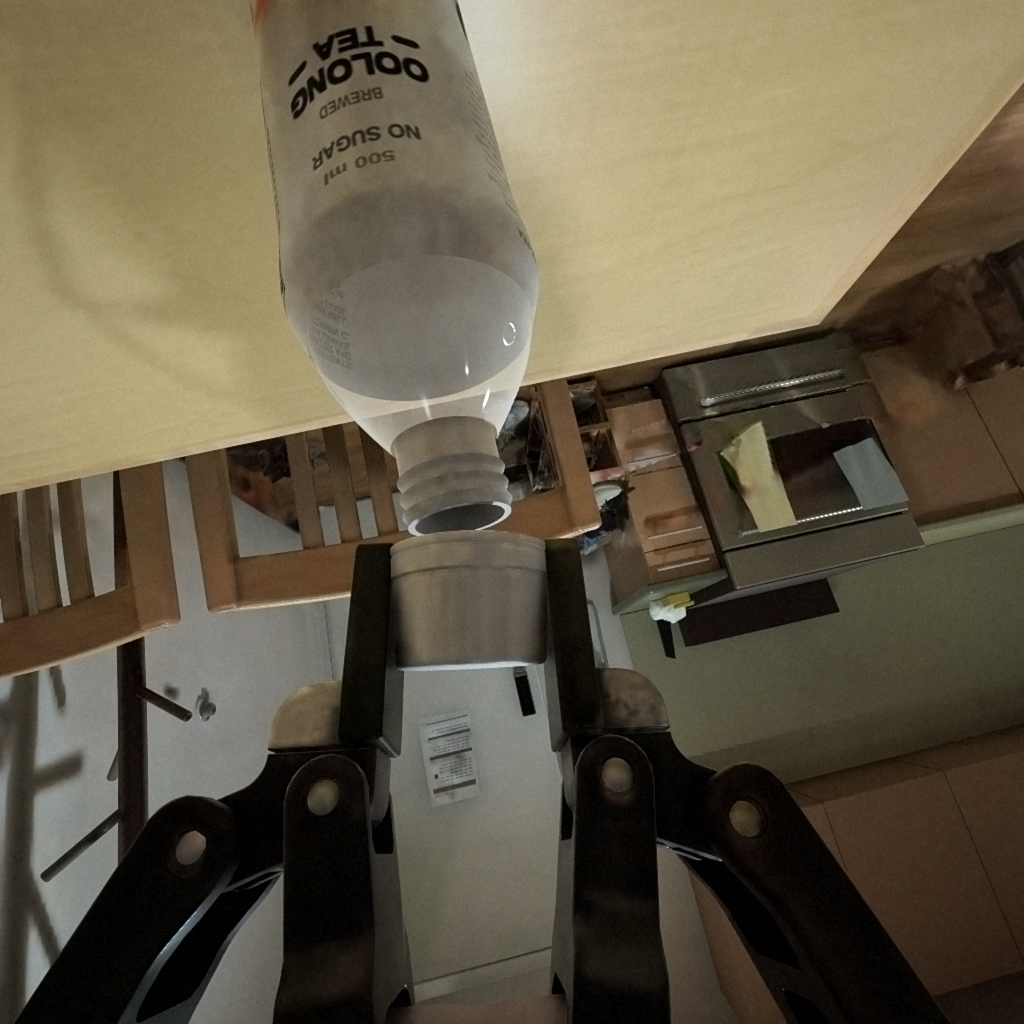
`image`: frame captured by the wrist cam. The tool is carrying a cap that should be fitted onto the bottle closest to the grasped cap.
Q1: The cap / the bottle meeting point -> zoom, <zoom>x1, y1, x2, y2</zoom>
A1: <zoom>280, 350, 630, 700</zoom>
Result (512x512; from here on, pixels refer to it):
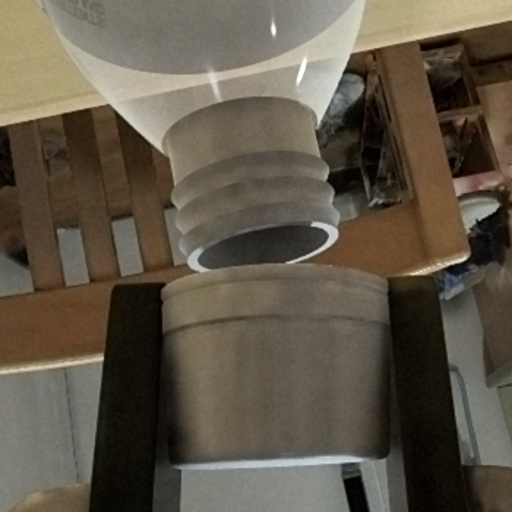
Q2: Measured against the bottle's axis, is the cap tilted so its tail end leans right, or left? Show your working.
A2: Leading end at (277, 293)
20 mm back along its center line: (280, 438)
If it were straight, that would be at (305, 435)
The difference has a component of 25.2 px left
At about 7.46 px/mm, that's 25.2 / 7.46 = 3.4 mm
Its tail end leans asin(3.4 / 20) = 10° that way, so its leading end points right
Answer: Left
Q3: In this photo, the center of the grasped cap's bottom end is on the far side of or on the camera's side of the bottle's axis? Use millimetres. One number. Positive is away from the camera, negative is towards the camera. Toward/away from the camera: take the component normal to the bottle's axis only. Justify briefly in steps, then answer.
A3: Leading end at (277, 293), bottle at (264, 249)
Gap along the axis ≈ 11.1 mm
Pushed straight on, it lands at (262, 221)
Its miss has a component of 28.2 px towards the camera
Scale that way ≈ 1.98 px/mm
Offset = 28.2 / 1.98 = 14.2 mm
Answer: -14.2
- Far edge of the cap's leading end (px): (281, 317)
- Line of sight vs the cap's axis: 76°
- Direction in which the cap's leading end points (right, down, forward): [-0.05, -0.95, 0.30]
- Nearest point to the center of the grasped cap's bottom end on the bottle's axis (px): (277, 315)
